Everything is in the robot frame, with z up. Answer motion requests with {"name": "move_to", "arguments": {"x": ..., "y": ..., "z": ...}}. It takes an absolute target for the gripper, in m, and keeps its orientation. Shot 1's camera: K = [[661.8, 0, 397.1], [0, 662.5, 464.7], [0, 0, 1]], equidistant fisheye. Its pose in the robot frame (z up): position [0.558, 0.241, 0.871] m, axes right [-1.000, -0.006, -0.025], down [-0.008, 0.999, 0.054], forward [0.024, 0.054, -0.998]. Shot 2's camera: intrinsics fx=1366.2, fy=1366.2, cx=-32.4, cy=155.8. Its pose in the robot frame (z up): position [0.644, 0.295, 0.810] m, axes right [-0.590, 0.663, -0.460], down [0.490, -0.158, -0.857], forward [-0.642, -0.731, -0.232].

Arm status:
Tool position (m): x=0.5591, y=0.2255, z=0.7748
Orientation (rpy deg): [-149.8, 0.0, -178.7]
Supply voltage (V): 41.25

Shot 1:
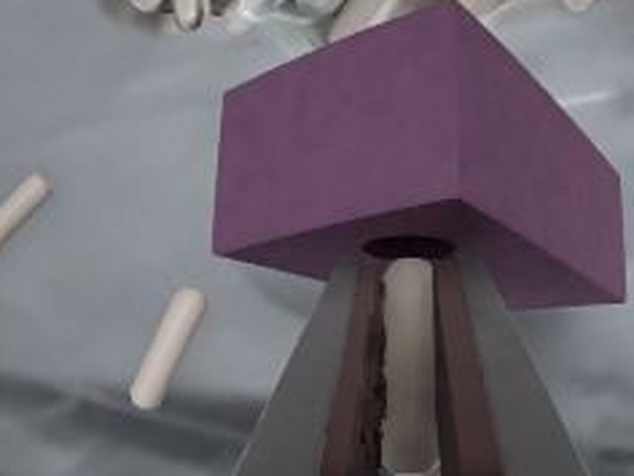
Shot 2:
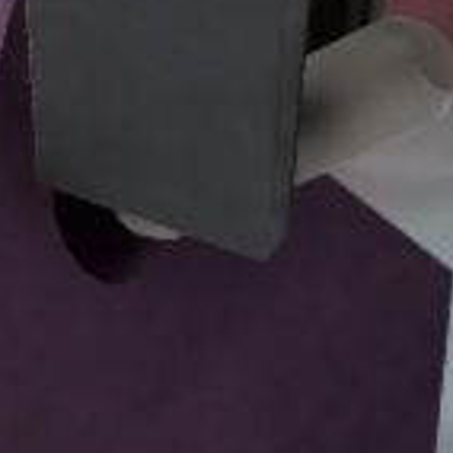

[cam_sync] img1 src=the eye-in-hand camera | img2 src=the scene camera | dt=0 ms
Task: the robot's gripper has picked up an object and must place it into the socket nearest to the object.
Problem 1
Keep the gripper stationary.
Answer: {"name": "move_to", "arguments": {"x": 0.5591, "y": 0.2255, "z": 0.7748}}
